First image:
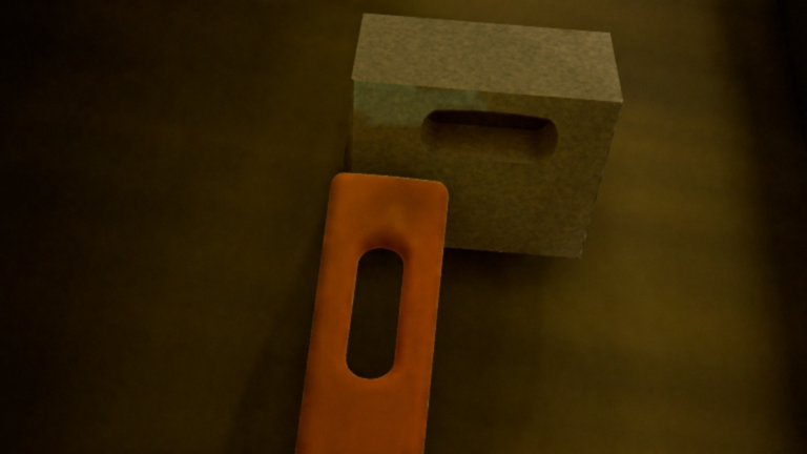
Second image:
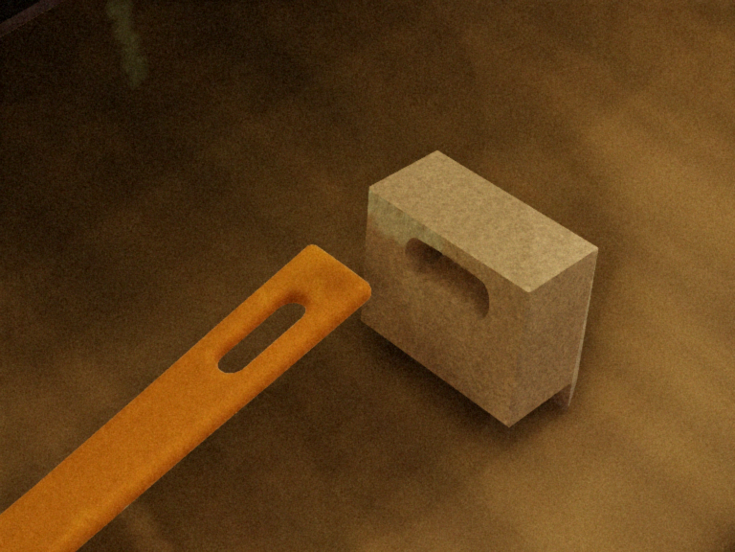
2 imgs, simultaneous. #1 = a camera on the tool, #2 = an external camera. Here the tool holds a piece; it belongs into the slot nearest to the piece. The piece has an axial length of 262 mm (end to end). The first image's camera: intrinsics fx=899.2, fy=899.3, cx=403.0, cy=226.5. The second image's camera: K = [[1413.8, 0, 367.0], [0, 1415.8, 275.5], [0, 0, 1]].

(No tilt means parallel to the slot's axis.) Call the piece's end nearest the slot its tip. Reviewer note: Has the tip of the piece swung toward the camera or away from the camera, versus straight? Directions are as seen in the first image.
The tip has swung 16° toward the camera.
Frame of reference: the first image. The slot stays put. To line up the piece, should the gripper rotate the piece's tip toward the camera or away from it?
Rotate the tip 16° away from the camera.
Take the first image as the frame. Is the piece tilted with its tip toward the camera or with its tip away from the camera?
It's tilted 16° with its tip toward the camera.
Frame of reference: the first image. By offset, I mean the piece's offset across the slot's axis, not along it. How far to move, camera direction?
1.4 mm away from the camera.
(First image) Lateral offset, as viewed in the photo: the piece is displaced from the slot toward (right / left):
Left
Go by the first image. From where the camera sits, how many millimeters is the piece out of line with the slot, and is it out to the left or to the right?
19.1 mm, to the left
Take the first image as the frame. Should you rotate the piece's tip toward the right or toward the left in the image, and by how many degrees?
Toward the left, 2°
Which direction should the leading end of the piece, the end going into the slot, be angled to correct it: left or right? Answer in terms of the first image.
left
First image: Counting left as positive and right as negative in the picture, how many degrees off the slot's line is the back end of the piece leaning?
2°
